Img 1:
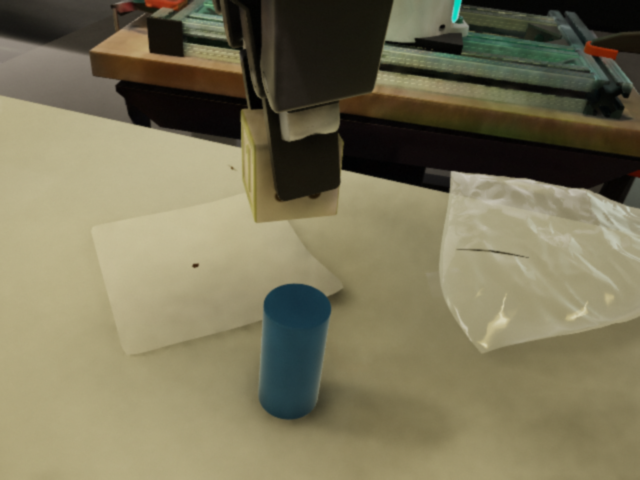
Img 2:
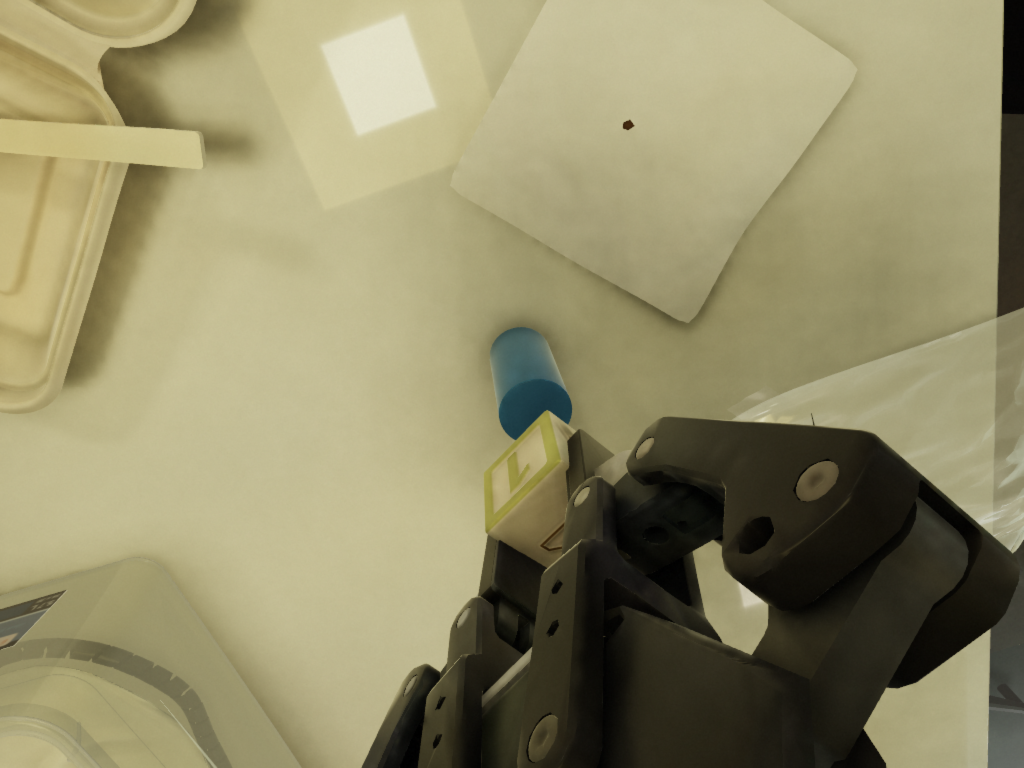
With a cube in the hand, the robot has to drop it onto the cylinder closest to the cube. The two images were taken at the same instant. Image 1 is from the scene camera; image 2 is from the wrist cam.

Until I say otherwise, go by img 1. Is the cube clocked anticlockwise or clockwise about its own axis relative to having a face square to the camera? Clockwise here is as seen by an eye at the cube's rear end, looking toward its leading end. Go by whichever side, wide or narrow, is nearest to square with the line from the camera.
Anticlockwise

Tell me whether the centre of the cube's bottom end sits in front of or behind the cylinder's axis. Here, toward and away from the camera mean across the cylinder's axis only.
Behind

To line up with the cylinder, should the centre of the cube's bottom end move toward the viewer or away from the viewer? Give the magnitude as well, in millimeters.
Toward, 2.3 mm

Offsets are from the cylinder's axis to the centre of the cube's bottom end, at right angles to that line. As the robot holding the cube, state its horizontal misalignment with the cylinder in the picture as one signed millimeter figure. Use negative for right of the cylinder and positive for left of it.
+7.6 mm
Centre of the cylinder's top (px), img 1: (297, 304)
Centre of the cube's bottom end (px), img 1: (288, 198)
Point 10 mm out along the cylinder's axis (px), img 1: (299, 286)
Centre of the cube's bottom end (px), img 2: (550, 467)
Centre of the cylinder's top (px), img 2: (535, 413)
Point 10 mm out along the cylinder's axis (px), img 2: (539, 425)
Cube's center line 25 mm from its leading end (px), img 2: (562, 516)
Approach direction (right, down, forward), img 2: [-0.09, -0.42, 0.90]
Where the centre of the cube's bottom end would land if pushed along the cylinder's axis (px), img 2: (530, 395)
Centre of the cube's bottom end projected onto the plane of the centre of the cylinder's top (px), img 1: (280, 299)
